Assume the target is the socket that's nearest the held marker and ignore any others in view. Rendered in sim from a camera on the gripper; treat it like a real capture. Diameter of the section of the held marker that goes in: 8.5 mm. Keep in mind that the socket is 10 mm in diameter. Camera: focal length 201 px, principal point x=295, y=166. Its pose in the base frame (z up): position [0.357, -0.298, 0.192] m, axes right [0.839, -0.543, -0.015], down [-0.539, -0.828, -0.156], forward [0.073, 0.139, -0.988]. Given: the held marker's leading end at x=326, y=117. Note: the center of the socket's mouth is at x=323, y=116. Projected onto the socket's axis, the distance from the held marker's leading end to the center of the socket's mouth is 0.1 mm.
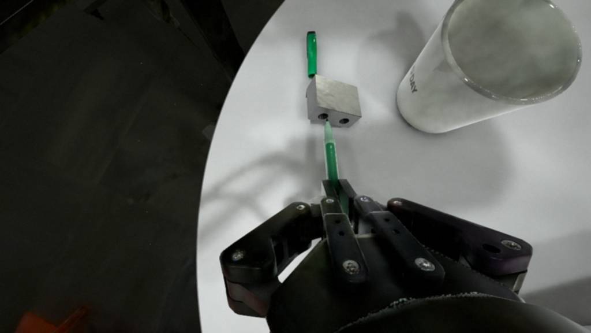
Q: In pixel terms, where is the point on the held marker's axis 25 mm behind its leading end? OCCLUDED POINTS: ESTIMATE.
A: x=329, y=140

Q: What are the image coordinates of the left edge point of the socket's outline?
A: x=317, y=117

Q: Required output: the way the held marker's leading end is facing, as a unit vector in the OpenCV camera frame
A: [-0.03, -0.93, 0.36]

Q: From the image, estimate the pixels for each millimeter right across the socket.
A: 1.0

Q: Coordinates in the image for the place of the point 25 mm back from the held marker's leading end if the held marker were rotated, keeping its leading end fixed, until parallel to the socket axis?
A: x=328, y=140

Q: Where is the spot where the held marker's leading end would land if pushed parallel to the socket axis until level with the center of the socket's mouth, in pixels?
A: x=326, y=117

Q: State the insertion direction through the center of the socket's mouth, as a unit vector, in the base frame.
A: [0.51, 0.83, -0.21]

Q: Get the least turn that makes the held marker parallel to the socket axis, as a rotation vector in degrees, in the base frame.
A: [0, 0, 0]

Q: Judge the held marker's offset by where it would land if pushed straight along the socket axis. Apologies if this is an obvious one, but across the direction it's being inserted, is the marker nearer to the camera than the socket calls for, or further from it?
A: further

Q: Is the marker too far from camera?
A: Yes

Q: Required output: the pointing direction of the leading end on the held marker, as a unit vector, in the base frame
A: [0.51, 0.84, -0.21]
